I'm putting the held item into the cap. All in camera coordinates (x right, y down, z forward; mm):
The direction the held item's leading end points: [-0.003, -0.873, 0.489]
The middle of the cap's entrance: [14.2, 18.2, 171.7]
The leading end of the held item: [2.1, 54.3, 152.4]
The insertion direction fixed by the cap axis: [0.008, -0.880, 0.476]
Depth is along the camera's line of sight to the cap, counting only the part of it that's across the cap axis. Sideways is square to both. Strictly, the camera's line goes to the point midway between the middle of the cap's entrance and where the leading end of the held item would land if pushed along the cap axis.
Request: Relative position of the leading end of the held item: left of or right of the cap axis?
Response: left

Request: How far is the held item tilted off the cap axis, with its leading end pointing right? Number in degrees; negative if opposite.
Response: -1

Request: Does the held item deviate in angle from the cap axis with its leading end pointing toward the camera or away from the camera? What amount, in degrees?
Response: away, 1 deg
